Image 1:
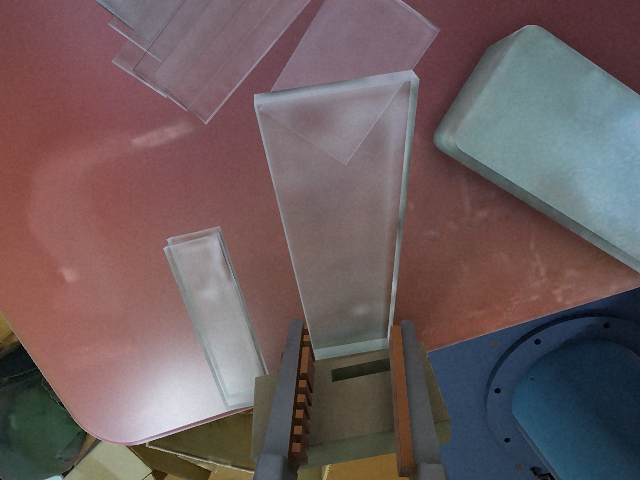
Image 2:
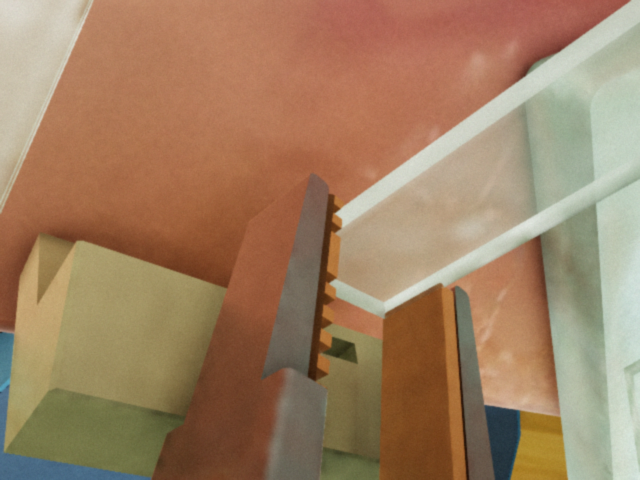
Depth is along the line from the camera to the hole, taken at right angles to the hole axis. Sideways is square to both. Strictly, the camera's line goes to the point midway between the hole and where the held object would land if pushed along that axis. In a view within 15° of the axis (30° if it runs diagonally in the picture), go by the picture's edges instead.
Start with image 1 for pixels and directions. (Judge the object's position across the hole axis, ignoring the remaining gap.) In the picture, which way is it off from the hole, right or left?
left
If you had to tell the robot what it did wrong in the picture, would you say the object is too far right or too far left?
I'd say it's too far left.
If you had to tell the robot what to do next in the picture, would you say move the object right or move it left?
I'd say move it right.
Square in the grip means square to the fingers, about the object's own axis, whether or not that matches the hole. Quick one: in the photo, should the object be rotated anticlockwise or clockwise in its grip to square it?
It should be rotated clockwise in its grip.
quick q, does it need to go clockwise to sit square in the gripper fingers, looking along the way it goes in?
yes
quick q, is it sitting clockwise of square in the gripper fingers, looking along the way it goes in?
no
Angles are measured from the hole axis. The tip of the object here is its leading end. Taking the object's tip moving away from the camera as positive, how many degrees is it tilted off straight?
7°
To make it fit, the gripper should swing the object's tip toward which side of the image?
Right
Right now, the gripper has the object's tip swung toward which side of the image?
Left
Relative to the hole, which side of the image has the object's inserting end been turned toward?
Left
